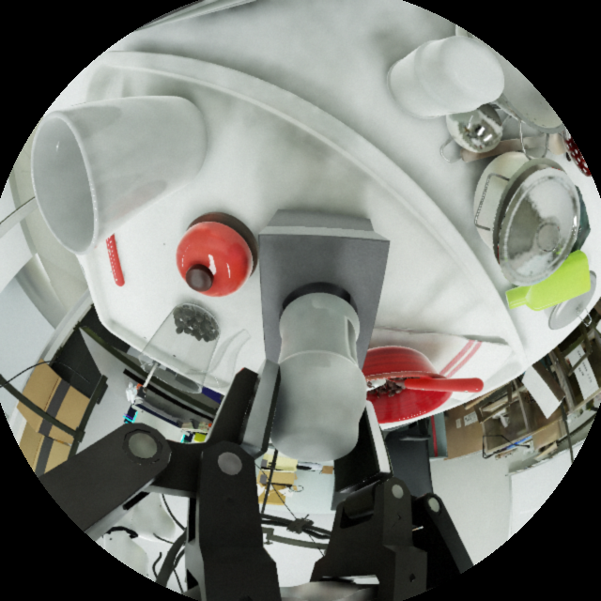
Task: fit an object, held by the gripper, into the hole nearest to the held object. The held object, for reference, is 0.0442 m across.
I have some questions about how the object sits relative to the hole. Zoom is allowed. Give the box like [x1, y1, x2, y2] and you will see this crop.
[200, 210, 500, 510]
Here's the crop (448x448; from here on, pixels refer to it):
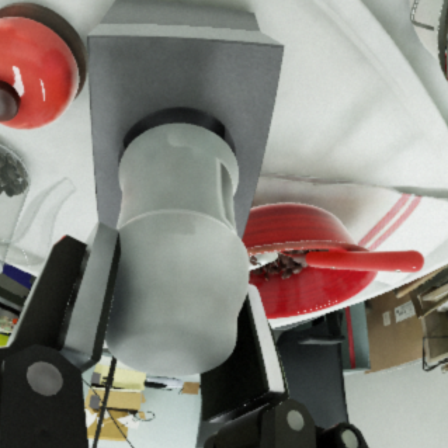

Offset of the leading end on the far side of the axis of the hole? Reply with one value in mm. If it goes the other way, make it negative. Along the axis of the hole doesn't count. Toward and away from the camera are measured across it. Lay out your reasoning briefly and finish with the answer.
Leading end at (178, 176), hole at (177, 162)
Gap along the axis ≈ 6.5 mm
Pushed straight in, it lands at (177, 166)
Its miss has a component of 4.8 px away from the camera
Scale that way ≈ 2.16 px/mm
Offset = 4.8 / 2.16 = 2.2 mm
Answer: 2.2

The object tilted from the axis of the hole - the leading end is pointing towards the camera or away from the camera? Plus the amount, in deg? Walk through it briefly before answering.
If it were straight, the object would be seen about 35° from end-on
It's seen about 33° from end-on
Its tail end leans 35 - 33 = 2° towards the camera, so its leading end points away from the camera
Answer: 2° away

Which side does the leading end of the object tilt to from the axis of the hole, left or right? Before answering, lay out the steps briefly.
Leading end at (178, 176)
50 mm back along its center line: (173, 284)
If it were straight, that would be at (192, 287)
The difference has a component of 18.1 px left
At about 3.97 px/mm, that's 18.1 / 3.97 = 4.6 mm
Its tail end leans asin(4.6 / 50) = 5° that way, so its leading end points right
Answer: right
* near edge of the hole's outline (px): (170, 107)
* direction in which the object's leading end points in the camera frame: [0.09, -0.44, 0.89]
